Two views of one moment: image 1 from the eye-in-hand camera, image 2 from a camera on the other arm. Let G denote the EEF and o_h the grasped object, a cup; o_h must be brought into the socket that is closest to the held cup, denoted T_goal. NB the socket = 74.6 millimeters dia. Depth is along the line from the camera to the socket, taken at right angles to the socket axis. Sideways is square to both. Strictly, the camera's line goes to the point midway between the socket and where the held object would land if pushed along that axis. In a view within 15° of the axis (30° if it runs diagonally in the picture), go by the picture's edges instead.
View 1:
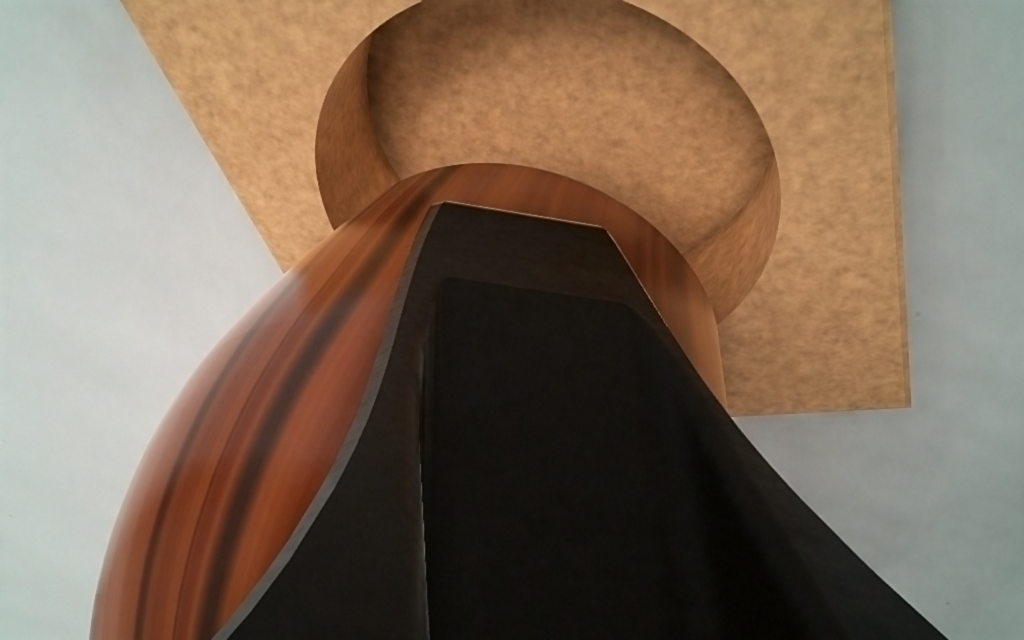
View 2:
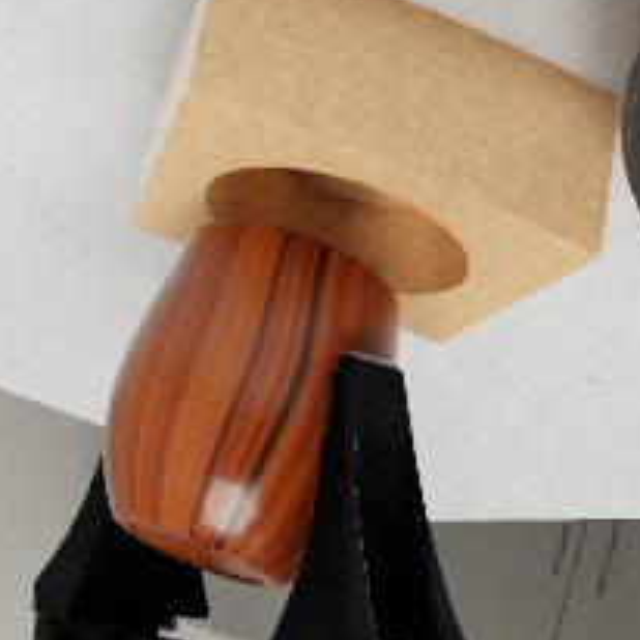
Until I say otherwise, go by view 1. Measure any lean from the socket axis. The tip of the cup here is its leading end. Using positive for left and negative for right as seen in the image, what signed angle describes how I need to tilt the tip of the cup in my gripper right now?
4.8°
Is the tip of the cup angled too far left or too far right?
Too far right
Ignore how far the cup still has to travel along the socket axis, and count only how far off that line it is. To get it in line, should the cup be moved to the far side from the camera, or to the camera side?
To the camera side, 16.0 mm.
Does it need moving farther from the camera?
No.
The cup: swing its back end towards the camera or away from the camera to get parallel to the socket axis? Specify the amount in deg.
0.5° away
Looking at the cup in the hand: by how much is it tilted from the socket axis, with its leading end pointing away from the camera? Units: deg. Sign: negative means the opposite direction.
0.5
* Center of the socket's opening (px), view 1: (538, 208)
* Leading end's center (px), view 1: (522, 325)
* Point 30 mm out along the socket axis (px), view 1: (500, 338)
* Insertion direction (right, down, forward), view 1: [0.20, -0.68, 0.70]
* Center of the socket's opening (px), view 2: (336, 234)
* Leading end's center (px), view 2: (294, 278)
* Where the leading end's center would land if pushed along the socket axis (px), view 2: (303, 243)
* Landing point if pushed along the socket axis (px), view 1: (534, 283)
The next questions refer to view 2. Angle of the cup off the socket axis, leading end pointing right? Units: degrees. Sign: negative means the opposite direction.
3.2
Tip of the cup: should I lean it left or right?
Left.
